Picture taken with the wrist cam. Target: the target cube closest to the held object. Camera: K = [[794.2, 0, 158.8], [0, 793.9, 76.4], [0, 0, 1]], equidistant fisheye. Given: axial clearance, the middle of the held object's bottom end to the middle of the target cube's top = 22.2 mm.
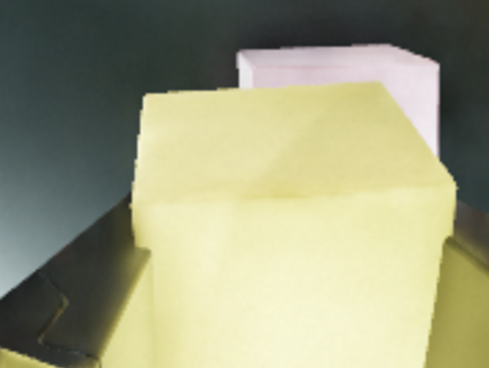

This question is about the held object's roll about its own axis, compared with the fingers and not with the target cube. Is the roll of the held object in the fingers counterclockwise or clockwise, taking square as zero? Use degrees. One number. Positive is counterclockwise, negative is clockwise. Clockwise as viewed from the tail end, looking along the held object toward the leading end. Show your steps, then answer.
Across its leading end, its midline runs from (152, 199) to (378, 184)
Square in the fingers, that would run from (151, 195) to (378, 188)
So it's rolled about 2° counterclockwise
Answer: 2
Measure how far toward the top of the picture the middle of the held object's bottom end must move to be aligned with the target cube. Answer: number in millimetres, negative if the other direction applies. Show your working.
Leading end at (266, 192), target cube at (349, 160)
Gap along the axis ≈ 22.2 mm
Pushed straight on, it lands at (253, 159)
Its miss has a component of 1.6 px toward the top of the picture
Scale that way ≈ 5.39 px/mm
Offset = 1.6 / 5.39 = 0.3 mm
Answer: -0.3
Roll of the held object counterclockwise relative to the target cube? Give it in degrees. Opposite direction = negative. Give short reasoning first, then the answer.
Across its leading end, its midline runs from (152, 199) to (378, 184)
Matched to the target cube, that would run from (151, 197) to (378, 186)
So it's rolled about 1° counterclockwise
Answer: 1
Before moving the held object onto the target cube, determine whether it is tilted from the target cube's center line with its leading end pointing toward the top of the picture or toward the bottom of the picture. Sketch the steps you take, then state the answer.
Leading end at (266, 192)
30 mm back along its center line: (290, 304)
If it were straight, that would be at (294, 261)
The difference has a component of 44.2 px toward the bottom of the picture
At about 7.82 px/mm, that's 44.2 / 7.82 = 5.7 mm
Its tail end leans asin(5.7 / 30) = 11° that way, so its leading end points toward the top of the picture
Answer: up
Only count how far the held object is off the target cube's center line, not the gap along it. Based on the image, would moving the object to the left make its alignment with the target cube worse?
Yes
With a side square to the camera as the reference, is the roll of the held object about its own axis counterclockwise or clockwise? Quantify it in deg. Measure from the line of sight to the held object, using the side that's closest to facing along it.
10 degrees clockwise
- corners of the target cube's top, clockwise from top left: (251, 67), (440, 59), (436, 244), (255, 257)
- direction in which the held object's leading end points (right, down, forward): [0.03, -0.31, 0.95]
